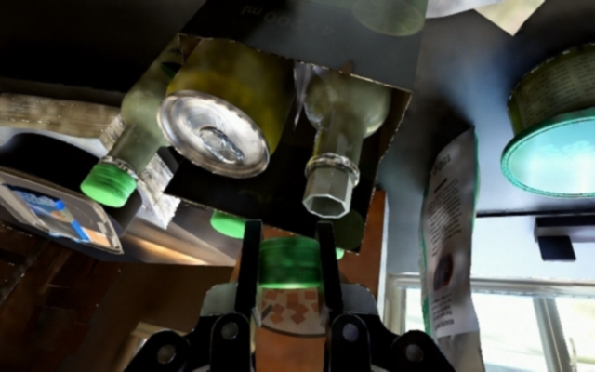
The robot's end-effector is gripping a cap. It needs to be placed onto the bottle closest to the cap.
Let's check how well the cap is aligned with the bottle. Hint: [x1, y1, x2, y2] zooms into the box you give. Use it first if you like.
[200, 190, 340, 330]
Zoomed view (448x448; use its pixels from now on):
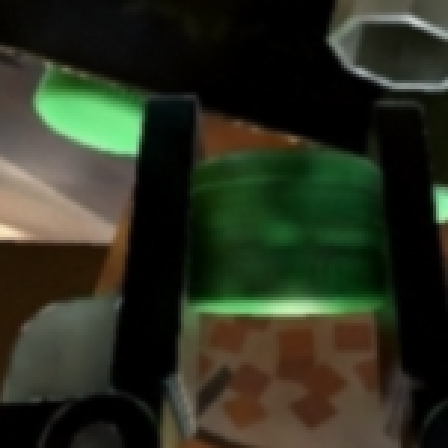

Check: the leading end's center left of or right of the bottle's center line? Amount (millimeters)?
11.5 mm left

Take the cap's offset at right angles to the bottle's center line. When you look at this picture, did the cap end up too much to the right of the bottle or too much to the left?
left

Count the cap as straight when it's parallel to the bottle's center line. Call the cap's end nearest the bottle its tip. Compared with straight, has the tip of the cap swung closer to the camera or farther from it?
closer

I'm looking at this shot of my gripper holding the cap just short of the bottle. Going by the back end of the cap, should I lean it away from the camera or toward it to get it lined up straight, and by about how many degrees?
Toward the camera, 9.7°

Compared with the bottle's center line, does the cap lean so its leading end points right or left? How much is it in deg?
13.9 degrees left

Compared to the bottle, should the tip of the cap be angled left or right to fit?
Right.

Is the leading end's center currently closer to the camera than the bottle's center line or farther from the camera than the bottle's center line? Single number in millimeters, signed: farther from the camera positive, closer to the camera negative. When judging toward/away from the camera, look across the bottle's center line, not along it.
2.1

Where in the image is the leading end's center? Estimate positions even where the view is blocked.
(285, 168)

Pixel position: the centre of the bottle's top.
(400, 55)

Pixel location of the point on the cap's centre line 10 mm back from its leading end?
(285, 247)

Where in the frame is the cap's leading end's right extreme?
(384, 167)

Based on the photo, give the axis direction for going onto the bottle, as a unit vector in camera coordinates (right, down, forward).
[0.22, -0.82, 0.53]

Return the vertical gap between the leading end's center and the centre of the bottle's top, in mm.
19.0

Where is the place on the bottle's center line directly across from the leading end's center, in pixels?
(374, 183)

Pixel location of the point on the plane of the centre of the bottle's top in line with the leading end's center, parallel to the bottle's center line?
(317, 43)

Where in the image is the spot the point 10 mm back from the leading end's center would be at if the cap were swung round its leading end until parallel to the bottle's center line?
(266, 242)
